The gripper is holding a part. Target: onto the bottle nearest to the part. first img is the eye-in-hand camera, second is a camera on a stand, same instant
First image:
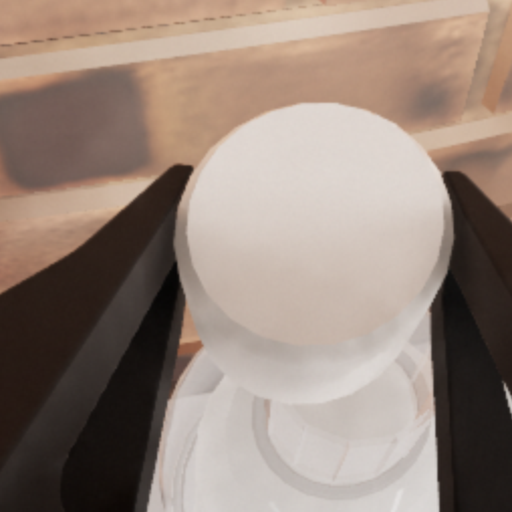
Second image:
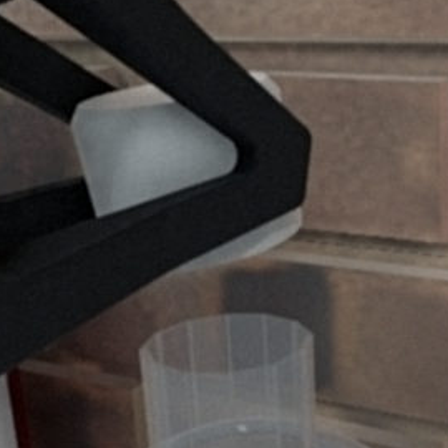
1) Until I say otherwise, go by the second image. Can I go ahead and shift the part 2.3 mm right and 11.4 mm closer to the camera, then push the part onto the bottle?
Not yet. Tilt the part's back end 9° right and 5° farther from the camera, pivoting on its leading end. Then make that move, and guide it straight on.
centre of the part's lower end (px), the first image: [306, 289]
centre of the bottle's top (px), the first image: [358, 362]
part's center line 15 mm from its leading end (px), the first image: [310, 257]
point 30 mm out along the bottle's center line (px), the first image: [385, 285]
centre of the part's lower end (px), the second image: [208, 236]
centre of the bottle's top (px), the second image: [228, 341]
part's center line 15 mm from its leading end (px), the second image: [190, 163]
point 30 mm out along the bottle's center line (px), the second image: [218, 188]
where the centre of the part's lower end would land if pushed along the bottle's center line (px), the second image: [214, 322]
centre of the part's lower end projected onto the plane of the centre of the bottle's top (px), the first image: [299, 335]

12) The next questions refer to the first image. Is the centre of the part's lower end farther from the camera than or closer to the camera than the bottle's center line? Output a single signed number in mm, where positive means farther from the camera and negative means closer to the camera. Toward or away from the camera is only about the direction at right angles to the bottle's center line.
2.6
